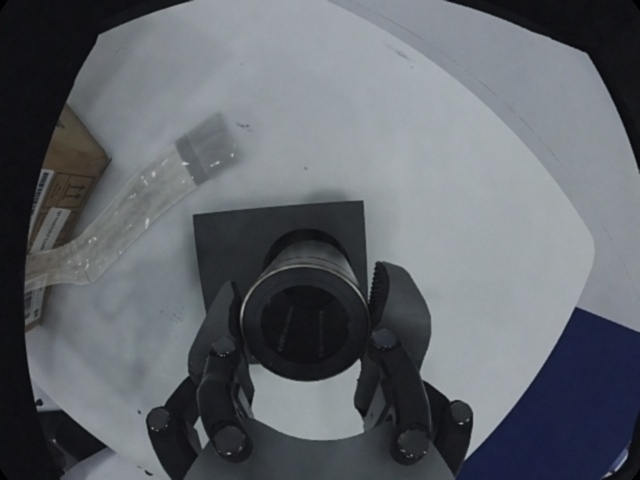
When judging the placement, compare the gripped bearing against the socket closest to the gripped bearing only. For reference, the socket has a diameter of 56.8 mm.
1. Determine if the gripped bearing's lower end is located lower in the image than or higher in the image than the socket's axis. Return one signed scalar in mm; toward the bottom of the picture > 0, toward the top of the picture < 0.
4.2

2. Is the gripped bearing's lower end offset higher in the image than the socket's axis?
no

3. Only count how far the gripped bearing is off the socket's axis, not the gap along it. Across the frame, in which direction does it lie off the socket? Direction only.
right

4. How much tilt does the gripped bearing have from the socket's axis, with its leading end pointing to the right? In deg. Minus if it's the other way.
4

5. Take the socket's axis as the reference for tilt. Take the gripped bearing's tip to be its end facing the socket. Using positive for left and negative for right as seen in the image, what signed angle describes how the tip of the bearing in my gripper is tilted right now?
-4°
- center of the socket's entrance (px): [307, 273]
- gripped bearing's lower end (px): [310, 280]
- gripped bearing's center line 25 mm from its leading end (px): [309, 293]
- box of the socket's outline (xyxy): [262, 228, 351, 314]
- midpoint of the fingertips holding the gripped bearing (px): [304, 287]
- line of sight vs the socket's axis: 13 degrees

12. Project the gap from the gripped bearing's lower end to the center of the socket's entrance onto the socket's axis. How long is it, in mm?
Hard to tell when looking along the axis: probably 0 to 10 mm. A look from the side would help.
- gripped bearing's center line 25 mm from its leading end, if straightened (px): [312, 292]
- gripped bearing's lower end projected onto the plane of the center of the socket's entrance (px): [310, 279]
